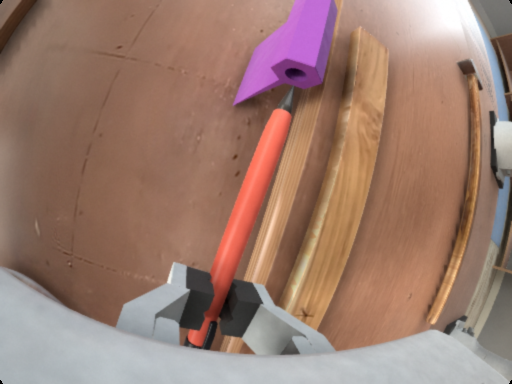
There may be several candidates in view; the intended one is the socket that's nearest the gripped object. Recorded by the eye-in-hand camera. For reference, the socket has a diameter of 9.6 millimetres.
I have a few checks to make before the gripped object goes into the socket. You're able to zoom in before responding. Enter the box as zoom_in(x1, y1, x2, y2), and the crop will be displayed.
zoom_in(230, 40, 350, 160)
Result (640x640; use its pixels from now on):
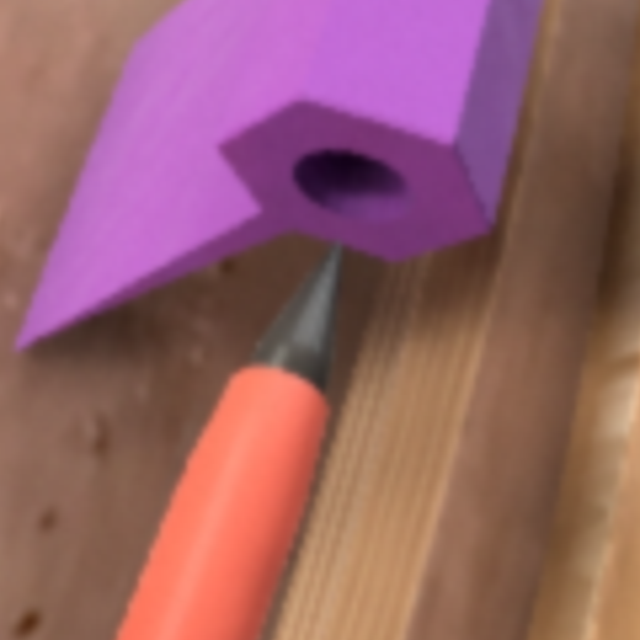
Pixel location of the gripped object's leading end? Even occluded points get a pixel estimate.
(338, 243)
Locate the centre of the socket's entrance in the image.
(353, 187)
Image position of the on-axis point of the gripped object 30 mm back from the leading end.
(205, 594)
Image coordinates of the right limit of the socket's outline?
(413, 205)
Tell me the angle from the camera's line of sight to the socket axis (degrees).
57°
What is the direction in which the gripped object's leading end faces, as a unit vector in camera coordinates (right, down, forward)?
[0.35, -0.94, 0.04]
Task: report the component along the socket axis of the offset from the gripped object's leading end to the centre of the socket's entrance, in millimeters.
5 mm
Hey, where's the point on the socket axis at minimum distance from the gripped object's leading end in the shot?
(337, 241)
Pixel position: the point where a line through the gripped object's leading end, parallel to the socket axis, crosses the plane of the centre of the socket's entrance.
(354, 190)
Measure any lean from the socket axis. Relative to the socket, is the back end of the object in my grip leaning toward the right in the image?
No
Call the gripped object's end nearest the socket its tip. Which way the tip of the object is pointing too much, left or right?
It points too much to the right.
